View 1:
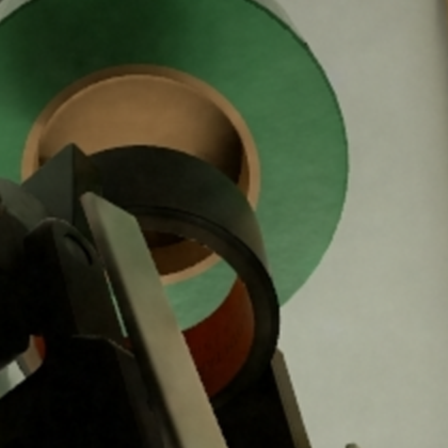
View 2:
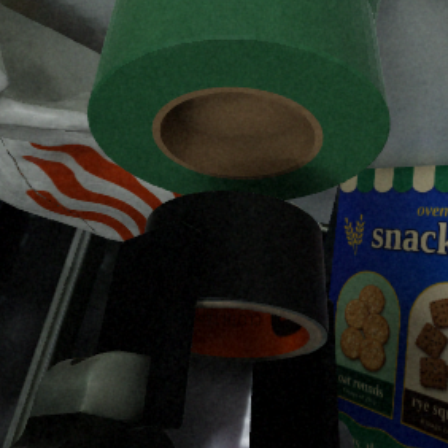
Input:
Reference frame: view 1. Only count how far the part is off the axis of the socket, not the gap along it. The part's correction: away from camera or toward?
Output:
Toward the camera.

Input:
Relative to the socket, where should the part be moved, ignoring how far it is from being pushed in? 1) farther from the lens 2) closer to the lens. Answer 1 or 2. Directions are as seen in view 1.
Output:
2

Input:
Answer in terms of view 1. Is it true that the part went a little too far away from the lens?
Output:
Yes

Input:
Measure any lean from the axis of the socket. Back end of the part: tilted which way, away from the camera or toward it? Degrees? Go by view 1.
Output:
Away from the camera, 4°

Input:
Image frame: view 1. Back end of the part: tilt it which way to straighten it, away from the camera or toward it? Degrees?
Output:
Toward the camera, 4°
